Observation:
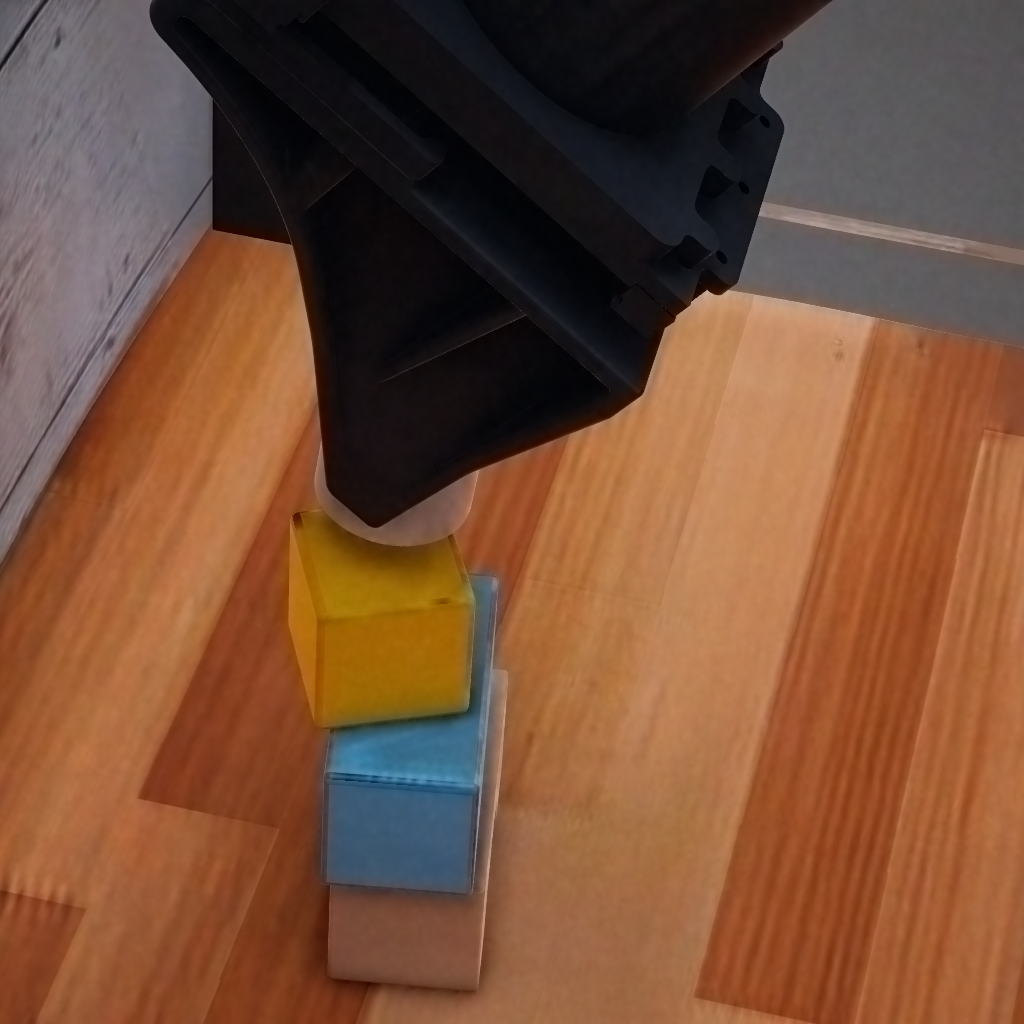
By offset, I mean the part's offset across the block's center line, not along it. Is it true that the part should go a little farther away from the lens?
No
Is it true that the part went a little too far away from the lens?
Yes
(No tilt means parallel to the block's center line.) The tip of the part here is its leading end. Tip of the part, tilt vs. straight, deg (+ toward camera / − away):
-2°
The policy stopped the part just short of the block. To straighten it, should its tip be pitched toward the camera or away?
Its tip should be pitched toward the camera.
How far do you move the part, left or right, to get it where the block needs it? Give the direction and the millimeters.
1.4 mm left
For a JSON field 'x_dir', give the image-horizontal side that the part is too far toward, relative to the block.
right
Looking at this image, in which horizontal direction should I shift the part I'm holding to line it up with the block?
To the left.
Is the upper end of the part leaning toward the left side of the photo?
No
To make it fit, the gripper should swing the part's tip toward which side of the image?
Right
